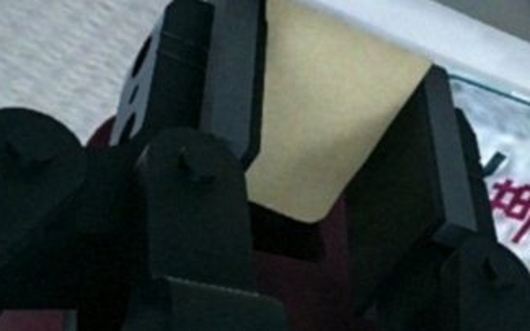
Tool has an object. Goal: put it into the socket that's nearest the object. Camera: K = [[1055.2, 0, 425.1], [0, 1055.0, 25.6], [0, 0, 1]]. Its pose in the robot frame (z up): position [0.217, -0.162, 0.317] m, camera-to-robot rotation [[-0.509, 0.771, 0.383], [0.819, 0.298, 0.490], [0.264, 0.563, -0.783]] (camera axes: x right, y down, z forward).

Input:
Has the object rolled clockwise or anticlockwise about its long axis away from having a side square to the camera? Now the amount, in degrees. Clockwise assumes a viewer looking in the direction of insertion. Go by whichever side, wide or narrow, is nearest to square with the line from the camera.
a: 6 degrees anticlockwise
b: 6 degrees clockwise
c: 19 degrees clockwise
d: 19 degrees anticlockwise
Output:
d
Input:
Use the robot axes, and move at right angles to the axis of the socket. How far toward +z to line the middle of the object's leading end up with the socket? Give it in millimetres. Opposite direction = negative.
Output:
-6.4
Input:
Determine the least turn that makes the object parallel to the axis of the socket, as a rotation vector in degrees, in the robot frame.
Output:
[0, -1, 1]
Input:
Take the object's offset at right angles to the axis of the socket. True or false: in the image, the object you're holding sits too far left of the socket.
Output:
True
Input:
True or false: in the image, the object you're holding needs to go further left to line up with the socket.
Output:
False
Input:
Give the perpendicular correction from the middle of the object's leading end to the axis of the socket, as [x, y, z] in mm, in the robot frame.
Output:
[0.0, 8.6, -6.4]
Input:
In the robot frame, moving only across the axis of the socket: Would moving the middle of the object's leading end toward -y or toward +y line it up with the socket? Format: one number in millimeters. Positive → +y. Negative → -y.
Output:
8.6
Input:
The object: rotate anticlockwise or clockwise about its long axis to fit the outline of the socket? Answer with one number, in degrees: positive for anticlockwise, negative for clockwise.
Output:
9
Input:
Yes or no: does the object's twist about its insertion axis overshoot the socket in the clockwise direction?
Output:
Yes
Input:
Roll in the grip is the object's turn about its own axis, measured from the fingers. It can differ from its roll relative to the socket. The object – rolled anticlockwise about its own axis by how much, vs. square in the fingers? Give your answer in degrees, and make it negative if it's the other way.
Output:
-2
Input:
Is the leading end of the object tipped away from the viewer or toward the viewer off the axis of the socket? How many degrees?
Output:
0 degrees
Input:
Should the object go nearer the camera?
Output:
No
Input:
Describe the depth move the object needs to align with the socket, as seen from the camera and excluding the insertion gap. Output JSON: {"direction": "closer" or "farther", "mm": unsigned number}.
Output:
{"direction": "farther", "mm": 9.8}
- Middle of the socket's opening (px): (255, 218)
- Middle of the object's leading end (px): (250, 175)
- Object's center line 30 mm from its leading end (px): (343, 34)
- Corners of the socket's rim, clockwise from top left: (181, 169), (313, 202), (330, 266), (189, 235)
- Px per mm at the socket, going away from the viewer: 3.5
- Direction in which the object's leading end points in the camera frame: [-0.52, 0.76, 0.39]
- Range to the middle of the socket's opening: 18.9 cm
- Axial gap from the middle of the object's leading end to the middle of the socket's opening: 13.5 mm
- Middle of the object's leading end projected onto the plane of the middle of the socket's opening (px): (214, 234)
